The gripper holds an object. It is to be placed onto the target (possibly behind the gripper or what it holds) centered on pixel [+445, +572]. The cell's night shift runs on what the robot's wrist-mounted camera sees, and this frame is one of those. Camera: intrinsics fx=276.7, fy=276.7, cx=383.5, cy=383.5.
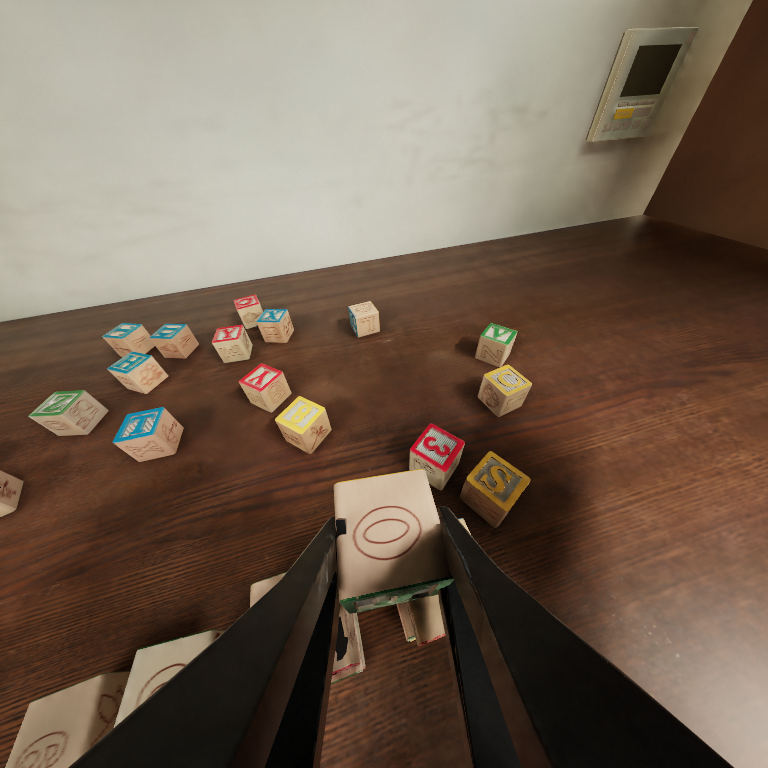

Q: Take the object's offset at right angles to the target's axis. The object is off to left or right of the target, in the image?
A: Left

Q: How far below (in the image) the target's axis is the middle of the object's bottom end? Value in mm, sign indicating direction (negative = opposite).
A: -5.8

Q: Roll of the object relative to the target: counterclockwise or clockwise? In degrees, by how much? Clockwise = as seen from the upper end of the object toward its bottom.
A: 7° clockwise

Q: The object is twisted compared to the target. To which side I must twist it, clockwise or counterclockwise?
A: Counterclockwise

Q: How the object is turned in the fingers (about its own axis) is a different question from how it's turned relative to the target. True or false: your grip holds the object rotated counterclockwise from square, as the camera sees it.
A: True

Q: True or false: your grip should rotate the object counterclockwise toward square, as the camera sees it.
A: False

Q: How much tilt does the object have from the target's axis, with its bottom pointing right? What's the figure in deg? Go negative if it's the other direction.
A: -3
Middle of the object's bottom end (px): x=387, y=551
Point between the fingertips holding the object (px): x=389, y=530
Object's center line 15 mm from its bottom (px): x=387, y=539
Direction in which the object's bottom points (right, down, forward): [-0.01, 0.69, 0.72]
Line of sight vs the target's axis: 13°
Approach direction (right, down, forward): [0.05, 0.70, 0.71]
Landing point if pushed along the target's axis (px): x=387, y=553
